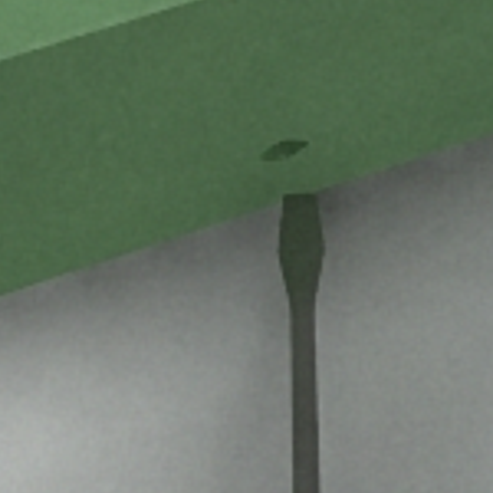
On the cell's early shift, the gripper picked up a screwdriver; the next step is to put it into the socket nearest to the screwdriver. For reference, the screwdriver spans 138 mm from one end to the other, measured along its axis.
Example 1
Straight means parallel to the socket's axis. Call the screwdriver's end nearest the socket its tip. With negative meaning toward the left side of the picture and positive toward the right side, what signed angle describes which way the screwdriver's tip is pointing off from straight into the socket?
+17°
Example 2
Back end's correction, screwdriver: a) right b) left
a
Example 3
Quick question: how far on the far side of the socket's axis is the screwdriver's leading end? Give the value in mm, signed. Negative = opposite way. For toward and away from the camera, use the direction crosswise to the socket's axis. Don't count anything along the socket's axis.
+0.4
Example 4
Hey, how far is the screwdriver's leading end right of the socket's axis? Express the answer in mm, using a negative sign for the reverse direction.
-0.2
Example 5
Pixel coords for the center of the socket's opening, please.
(283, 150)
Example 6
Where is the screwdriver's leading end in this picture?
(299, 194)
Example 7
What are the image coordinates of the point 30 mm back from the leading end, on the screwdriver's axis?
(305, 436)
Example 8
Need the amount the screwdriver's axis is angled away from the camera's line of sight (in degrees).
54°
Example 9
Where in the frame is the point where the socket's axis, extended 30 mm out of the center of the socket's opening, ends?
(369, 360)
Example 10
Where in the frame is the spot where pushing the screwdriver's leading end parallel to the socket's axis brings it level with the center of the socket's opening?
(282, 152)
